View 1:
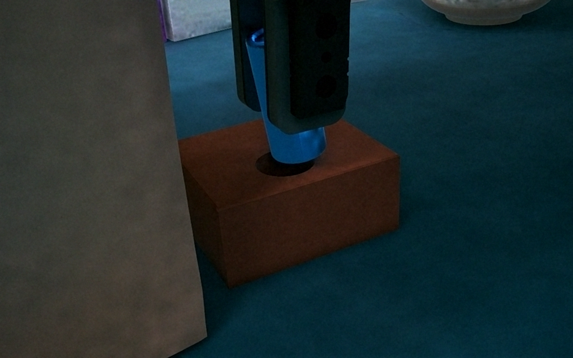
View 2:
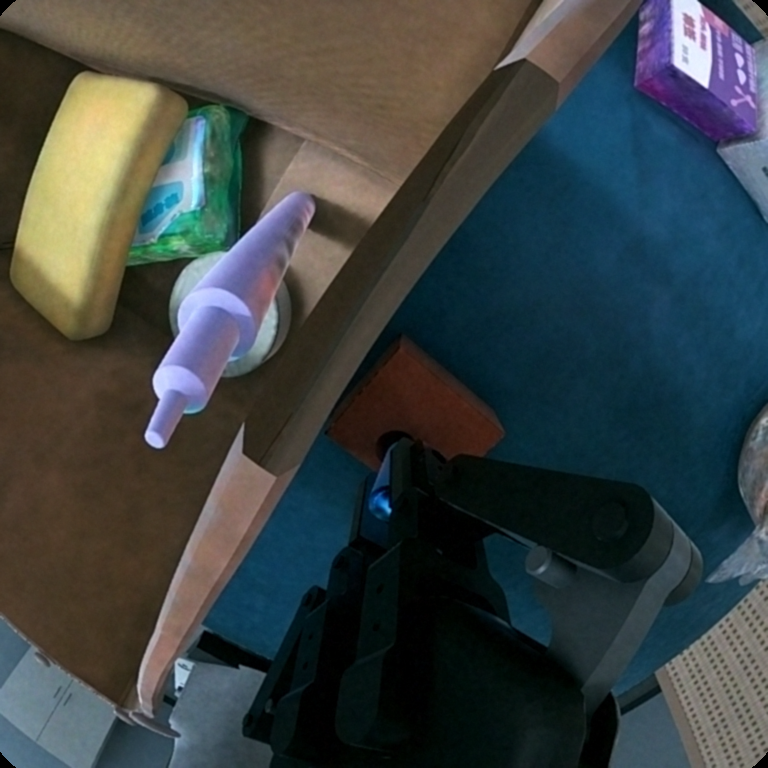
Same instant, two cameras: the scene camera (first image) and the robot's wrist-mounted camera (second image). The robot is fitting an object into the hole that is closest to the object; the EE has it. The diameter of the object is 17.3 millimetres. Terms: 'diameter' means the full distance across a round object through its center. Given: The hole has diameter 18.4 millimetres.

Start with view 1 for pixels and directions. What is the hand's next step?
Tilt the object's rear end 7° right and 4° away from the camera, pivoting on its leading end. Shift the object 5 mm left and 3 mm toward the camera. Then guide it straight in.
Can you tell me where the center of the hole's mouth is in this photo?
(285, 162)
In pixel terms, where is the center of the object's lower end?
(299, 149)
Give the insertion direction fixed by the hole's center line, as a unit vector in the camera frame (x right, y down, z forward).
[0.07, 0.88, 0.48]
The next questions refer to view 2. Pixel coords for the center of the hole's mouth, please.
(396, 449)
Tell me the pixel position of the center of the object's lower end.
(406, 458)
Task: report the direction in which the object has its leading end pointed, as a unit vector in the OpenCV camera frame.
[0.18, -0.25, 0.95]
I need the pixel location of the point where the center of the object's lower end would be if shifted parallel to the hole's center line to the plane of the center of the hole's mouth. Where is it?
(406, 455)
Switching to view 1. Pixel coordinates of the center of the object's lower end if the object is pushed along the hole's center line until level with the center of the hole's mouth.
(299, 156)
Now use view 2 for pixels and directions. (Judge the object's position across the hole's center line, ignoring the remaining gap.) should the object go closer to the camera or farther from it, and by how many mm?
closer to the camera, 3 mm
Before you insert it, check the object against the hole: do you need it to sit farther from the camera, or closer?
Closer
